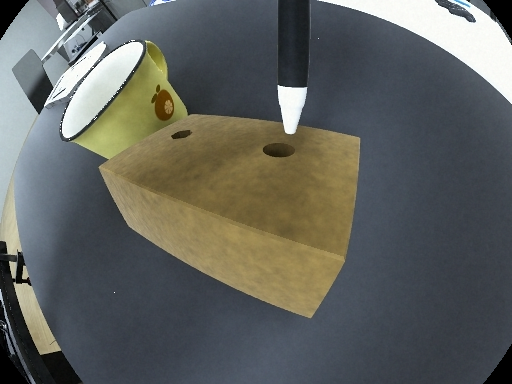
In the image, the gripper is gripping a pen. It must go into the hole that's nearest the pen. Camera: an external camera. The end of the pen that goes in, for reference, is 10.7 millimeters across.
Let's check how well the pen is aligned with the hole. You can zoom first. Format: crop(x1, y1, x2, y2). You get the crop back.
crop(210, 40, 380, 210)
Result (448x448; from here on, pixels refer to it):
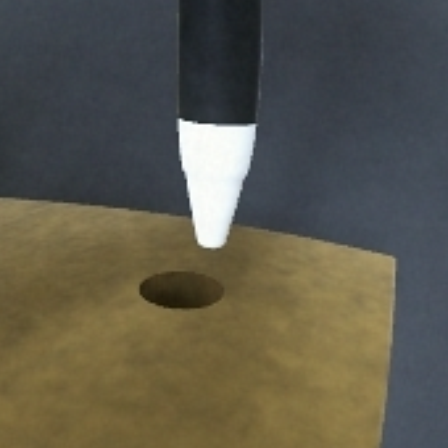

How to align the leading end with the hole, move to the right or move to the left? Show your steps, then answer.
Leading end at [211, 243], hole at [181, 289]
Gap along the axis ≈ 7.4 mm
Pushed straight in, it lands at [208, 289]
Its miss has a component of 27.3 px to the right
Scale that way ≈ 6.62 px/mm
Offset = 27.3 / 6.62 = 4.1 mm
Answer: Left

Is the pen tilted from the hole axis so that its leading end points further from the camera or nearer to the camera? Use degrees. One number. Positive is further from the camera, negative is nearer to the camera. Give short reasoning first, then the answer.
If it were straight, the pen would be seen about 69° from end-on
It's seen about 68° from end-on
Its tail end leans 69 - 68 = 1° nearer to the camera, so its leading end points further from the camera
Answer: 1

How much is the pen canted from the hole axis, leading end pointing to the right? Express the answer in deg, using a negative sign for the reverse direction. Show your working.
Leading end at [211, 243]
20 mm back along its center line: [217, 107]
If it were straight, that would be at [215, 106]
The difference has a component of 2.9 px to the right
At about 7.64 px/mm, that's 2.9 / 7.64 = 0.4 mm
Its tail end leans asin(0.4 / 20) = 1° that way, so its leading end points to the left
Answer: -1

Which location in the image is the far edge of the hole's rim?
[183, 271]

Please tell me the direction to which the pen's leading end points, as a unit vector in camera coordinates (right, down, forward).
[0.02, 0.78, 0.63]

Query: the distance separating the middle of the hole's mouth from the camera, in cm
8.2 cm

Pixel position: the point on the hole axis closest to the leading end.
[182, 243]

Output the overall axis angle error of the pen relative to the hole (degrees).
1
